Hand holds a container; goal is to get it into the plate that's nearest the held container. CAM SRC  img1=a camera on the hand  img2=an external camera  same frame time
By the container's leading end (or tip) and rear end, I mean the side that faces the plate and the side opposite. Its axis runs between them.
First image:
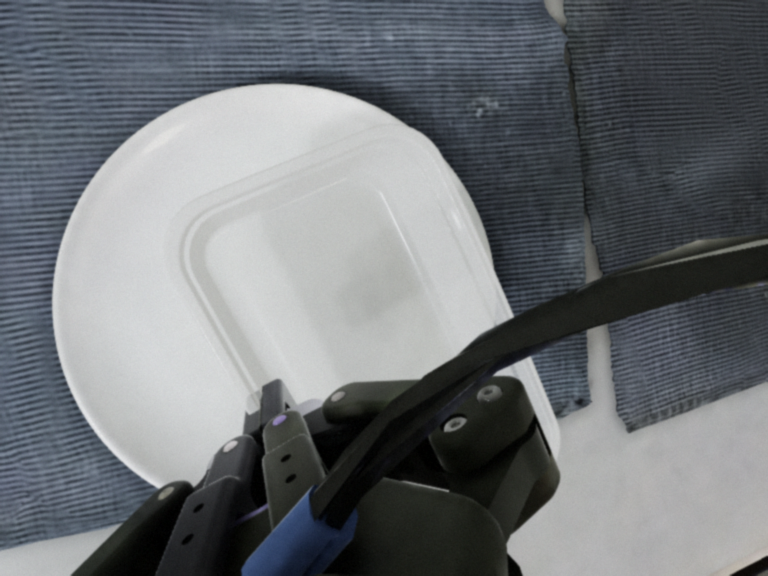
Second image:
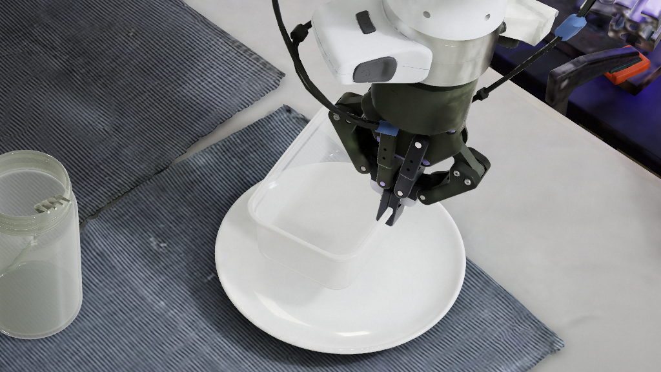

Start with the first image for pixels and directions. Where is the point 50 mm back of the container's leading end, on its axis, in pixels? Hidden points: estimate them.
(389, 363)
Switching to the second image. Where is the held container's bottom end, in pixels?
(338, 221)
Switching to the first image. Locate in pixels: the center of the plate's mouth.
(299, 306)
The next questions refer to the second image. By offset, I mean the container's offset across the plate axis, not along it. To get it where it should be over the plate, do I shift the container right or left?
right
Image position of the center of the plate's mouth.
(340, 255)
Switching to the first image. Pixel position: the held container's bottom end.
(355, 336)
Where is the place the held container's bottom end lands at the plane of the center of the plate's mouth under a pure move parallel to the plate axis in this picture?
(351, 333)
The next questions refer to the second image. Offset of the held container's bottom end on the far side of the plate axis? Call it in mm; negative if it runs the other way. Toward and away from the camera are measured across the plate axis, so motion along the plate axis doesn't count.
+27.4
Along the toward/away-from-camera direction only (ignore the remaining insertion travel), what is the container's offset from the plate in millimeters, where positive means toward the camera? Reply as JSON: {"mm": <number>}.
{"mm": -27.4}
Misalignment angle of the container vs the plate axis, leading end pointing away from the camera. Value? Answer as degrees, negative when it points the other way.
-2
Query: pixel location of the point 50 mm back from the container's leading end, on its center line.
(341, 177)
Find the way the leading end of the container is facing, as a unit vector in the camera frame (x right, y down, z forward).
[-0.06, 0.70, 0.71]
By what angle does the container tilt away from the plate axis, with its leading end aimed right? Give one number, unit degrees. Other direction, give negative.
0
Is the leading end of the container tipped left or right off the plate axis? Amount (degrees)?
0°
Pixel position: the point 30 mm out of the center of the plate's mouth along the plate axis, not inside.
(342, 229)
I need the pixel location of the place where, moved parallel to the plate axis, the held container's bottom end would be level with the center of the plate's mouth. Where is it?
(337, 228)
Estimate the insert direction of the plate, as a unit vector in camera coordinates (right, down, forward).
[-0.05, 0.68, 0.74]
